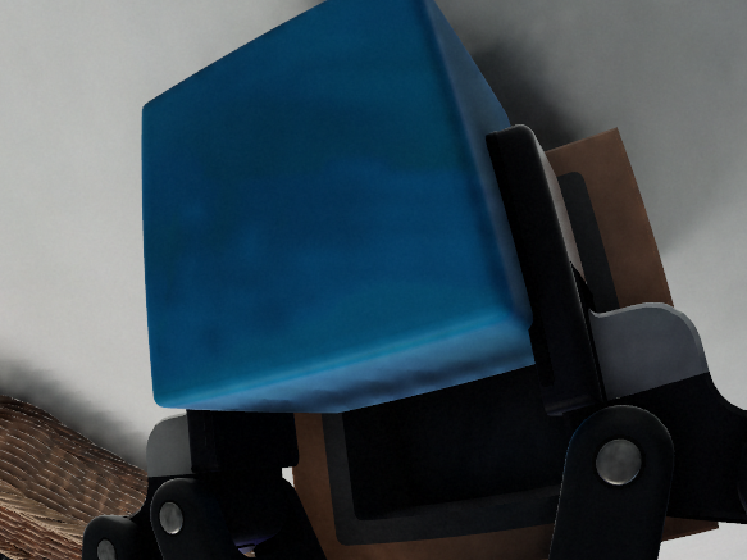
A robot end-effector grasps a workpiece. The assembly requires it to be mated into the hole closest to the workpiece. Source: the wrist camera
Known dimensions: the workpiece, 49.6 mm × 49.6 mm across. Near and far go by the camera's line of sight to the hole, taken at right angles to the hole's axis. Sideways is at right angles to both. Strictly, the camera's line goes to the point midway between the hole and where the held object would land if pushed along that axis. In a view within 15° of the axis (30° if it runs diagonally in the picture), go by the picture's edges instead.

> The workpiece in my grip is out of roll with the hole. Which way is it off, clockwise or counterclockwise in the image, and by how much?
Counterclockwise, by 1.9°.
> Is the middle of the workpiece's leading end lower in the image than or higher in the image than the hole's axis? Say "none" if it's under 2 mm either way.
Higher
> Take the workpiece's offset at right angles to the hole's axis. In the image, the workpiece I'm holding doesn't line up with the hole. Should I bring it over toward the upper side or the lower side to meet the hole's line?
lower
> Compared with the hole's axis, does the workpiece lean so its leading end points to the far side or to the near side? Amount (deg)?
1.4 degrees to the far side
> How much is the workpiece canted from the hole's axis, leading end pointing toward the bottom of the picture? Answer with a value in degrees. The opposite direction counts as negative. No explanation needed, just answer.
-1.5
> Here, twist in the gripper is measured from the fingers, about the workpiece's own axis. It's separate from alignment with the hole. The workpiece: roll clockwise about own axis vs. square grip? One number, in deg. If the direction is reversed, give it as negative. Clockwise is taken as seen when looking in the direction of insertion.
-1.2
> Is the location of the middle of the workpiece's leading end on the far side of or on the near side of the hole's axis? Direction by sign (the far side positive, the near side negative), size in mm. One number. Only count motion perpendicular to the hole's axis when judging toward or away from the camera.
15.5
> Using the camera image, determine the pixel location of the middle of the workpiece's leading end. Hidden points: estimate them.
(422, 263)
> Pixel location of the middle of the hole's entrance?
(460, 368)
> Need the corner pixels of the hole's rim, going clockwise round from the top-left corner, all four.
(325, 273), (563, 199), (627, 480), (355, 521)
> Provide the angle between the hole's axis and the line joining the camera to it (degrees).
19.6
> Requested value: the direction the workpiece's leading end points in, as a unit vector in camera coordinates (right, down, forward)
[0.47, 0.25, 0.84]
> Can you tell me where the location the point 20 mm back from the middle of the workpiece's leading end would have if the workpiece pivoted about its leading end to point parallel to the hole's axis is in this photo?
(376, 234)
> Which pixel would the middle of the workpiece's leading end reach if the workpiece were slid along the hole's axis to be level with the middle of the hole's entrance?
(427, 267)
